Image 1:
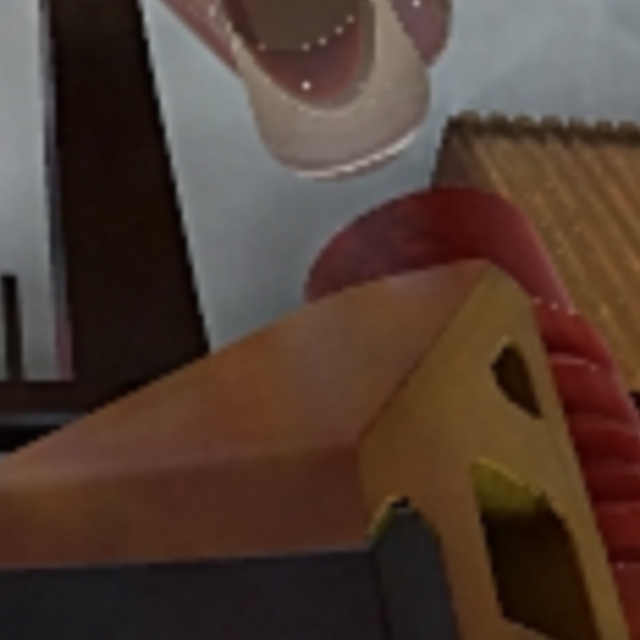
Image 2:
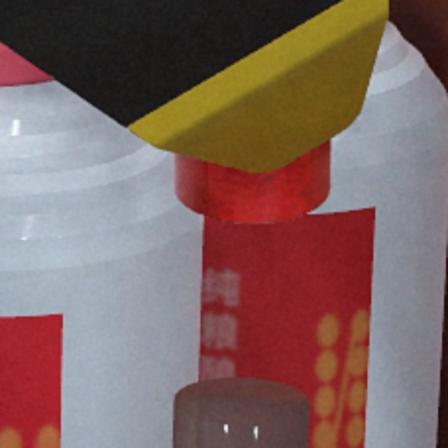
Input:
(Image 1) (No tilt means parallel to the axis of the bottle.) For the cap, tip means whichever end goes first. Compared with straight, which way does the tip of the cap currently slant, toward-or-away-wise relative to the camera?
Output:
Toward the camera
